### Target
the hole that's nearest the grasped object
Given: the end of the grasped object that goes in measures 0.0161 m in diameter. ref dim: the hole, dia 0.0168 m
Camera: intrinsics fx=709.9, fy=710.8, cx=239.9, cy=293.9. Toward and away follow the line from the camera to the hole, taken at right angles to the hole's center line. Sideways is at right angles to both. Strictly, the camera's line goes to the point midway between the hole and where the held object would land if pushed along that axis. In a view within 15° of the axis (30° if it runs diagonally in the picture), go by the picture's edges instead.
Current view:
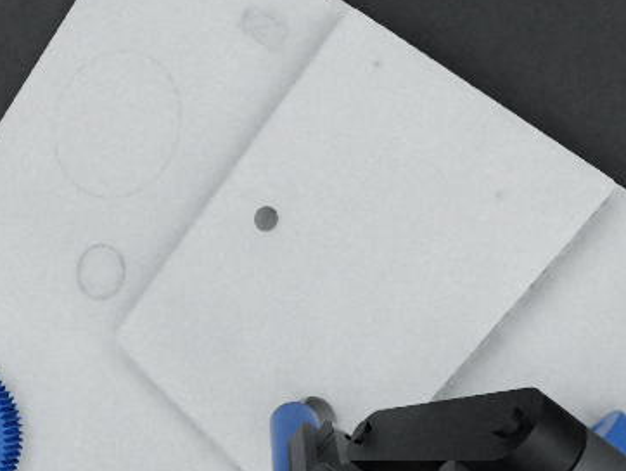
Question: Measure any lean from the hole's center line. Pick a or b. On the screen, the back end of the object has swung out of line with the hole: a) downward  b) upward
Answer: a
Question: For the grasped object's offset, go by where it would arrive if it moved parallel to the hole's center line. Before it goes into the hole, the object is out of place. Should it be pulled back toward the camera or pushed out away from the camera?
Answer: Pulled back
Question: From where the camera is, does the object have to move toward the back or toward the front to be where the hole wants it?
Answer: front
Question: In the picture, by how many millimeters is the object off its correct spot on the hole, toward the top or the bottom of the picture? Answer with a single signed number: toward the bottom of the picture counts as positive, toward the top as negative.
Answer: -1.9 mm
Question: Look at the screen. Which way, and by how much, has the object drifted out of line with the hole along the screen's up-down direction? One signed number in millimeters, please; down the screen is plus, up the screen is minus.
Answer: -1.9 mm
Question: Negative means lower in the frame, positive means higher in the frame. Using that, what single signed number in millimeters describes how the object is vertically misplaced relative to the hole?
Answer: +1.9 mm
